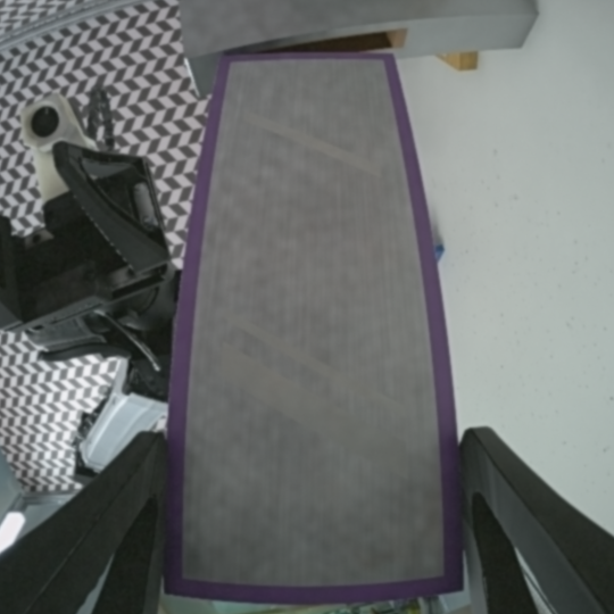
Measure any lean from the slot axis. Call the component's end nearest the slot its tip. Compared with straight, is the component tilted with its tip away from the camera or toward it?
It's tilted with its tip away from the camera.
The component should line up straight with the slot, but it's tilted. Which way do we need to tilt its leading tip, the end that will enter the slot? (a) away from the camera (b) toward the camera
b
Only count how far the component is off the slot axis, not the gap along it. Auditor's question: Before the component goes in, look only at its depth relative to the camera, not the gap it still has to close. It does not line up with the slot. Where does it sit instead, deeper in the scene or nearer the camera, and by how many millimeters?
Nearer the camera, 6 mm
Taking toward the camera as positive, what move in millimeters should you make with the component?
-6 mm
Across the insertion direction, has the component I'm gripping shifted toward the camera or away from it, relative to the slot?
It has shifted toward the camera.
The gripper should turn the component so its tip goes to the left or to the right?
So the tip goes to the left.
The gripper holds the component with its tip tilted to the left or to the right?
The tip is tilted to the right.
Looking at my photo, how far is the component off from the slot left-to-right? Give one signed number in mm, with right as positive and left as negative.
-5 mm
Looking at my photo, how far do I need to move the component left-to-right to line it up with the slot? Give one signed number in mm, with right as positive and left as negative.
+5 mm
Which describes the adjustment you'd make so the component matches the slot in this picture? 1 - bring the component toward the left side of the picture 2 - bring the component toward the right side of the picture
2
